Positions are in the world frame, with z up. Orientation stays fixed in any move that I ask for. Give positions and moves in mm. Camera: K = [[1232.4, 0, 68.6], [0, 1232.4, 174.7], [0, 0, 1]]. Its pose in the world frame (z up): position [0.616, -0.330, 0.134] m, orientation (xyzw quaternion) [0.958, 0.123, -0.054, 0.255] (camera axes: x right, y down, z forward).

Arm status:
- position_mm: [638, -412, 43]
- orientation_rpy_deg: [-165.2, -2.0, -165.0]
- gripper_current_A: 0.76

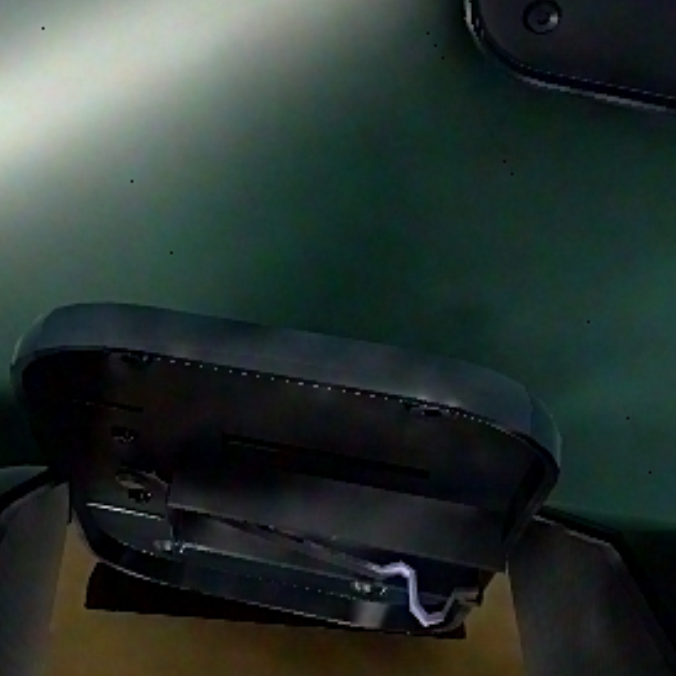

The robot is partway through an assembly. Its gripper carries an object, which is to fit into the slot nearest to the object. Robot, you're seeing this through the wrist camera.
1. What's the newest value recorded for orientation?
[-165.2, -2.0, -165.0]
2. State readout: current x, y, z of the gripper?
[638, -412, 43]
